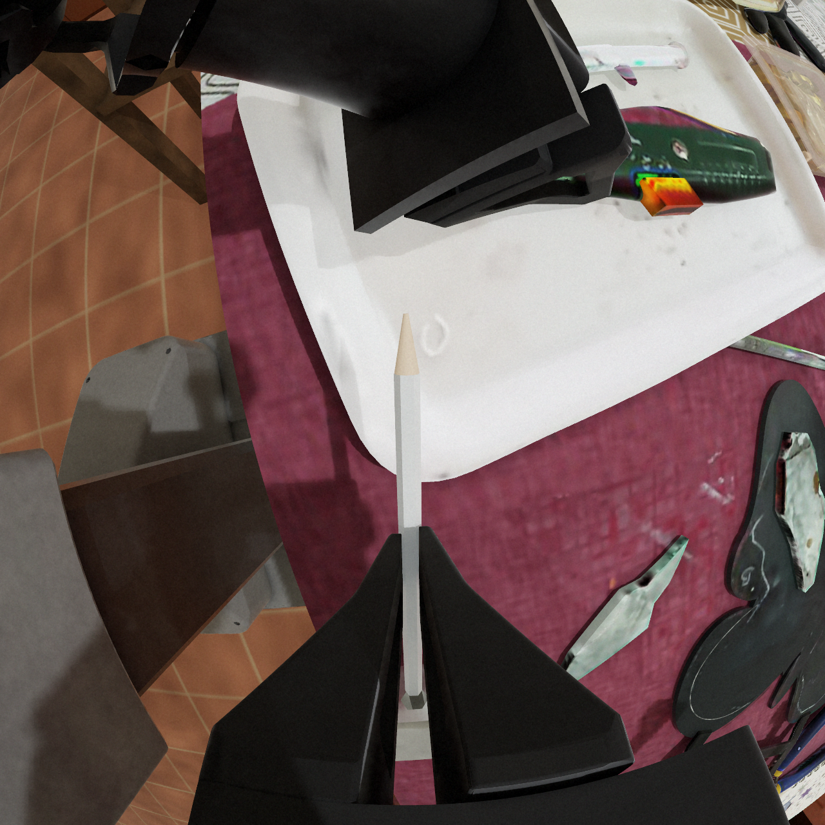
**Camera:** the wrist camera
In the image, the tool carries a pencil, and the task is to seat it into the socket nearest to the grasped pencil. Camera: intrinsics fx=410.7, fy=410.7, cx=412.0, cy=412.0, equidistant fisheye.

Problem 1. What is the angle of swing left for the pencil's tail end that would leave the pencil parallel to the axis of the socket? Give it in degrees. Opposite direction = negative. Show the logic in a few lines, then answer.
Leading end at (413, 690)
50 mm back along its center line: (411, 591)
If it were straight, that would be at (391, 594)
The difference has a component of 19.7 px right
At about 3.41 px/mm, that's 19.7 / 3.41 = 5.8 mm
Its tail end leans asin(5.8 / 50) = 7° that way, so its leading end points left
So: 7
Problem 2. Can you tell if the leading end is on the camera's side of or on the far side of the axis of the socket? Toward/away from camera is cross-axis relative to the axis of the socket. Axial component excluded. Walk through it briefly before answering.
Leading end at (413, 690), socket at (414, 699)
Gap along the axis ≈ 1.7 mm
Pushed straight in, it lands at (414, 692)
Its miss has a component of 6.5 px away from the camera
Scale that way ≈ 2.09 px/mm
Offset = 6.5 / 2.09 = 3.1 mm
So: Far side
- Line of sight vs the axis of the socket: 35°
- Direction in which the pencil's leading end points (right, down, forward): [0.02, 0.97, 0.26]
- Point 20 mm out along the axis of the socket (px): (406, 667)
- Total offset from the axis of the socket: 3.2 mm
